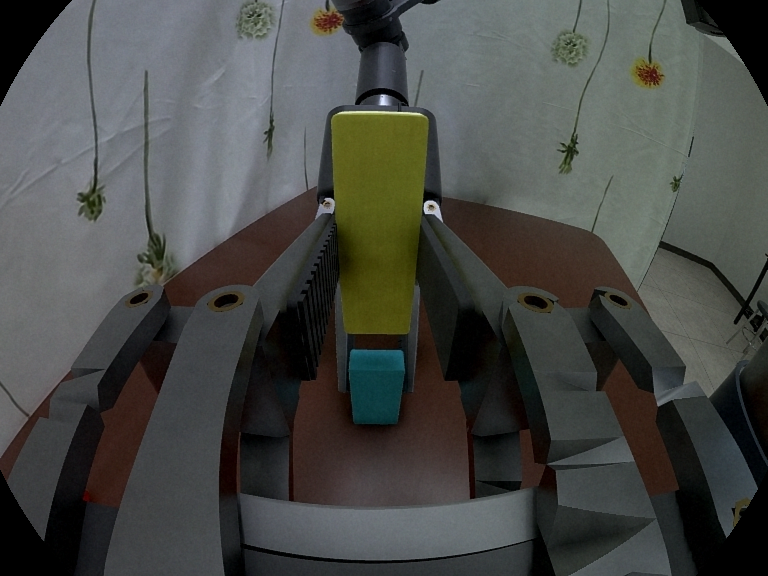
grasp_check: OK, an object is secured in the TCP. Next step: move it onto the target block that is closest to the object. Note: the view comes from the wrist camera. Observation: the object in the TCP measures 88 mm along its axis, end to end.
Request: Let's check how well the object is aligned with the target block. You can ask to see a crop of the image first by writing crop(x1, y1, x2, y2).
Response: crop(140, 10, 530, 400)
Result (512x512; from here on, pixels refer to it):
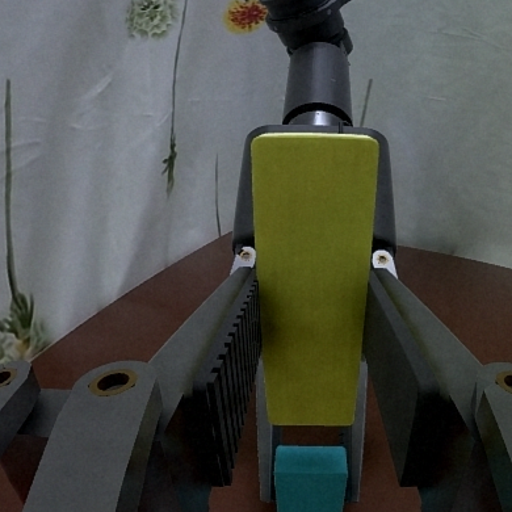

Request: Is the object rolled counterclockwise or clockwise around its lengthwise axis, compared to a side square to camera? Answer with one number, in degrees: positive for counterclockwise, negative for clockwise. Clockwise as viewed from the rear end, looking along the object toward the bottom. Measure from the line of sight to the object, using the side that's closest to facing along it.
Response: 0

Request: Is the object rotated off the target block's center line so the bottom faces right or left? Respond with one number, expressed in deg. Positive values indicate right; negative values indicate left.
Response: 0

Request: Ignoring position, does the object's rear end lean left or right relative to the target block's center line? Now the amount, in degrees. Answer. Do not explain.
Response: 0°

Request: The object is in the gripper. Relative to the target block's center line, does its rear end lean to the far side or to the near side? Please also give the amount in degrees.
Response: 1° to the near side
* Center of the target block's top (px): (310, 458)
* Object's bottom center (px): (311, 412)
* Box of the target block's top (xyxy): [274, 444, 347, 473]
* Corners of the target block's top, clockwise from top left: (276, 444), (345, 445), (347, 473), (274, 472)
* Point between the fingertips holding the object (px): (312, 303)
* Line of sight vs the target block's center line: 40°
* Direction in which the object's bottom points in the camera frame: [-0.02, 0.79, 0.61]
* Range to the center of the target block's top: 15.3 cm
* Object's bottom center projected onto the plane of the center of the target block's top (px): (310, 460)
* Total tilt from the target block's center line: 1°
